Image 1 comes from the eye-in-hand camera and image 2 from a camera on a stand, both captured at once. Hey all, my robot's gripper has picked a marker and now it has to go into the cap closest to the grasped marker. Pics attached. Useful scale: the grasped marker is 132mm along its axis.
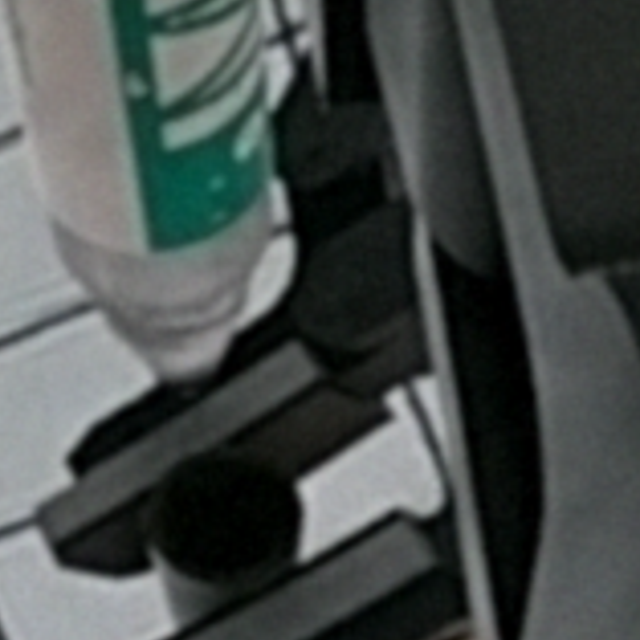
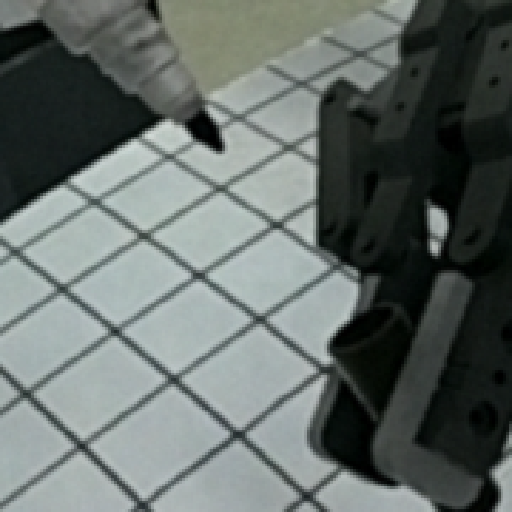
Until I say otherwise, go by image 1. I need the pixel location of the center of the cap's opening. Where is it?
(224, 513)
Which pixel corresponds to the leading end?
(187, 387)
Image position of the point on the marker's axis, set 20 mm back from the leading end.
(170, 275)
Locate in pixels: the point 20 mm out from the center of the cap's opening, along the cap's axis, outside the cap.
(218, 443)
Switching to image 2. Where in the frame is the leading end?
(222, 152)
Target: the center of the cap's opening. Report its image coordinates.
(362, 327)
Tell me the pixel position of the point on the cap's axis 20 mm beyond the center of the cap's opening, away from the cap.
(299, 236)
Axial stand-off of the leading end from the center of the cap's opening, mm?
39.9 mm
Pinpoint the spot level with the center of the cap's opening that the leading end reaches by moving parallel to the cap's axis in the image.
(356, 337)
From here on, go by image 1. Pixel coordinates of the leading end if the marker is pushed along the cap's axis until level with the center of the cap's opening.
(204, 537)
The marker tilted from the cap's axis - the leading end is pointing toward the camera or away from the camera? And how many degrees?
2° toward
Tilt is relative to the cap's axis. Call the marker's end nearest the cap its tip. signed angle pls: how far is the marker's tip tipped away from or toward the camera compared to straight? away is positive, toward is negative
-2°
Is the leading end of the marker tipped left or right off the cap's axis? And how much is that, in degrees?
1° right
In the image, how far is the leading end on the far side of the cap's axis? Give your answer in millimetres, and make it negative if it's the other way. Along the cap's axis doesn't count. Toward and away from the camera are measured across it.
-2.5
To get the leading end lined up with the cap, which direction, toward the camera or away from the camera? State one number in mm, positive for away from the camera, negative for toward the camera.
2.5
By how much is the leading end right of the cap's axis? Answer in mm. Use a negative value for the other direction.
-2.2
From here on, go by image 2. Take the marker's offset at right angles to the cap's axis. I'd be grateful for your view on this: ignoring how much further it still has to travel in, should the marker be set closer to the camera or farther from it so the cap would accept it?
farther
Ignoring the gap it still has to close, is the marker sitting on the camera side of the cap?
Yes
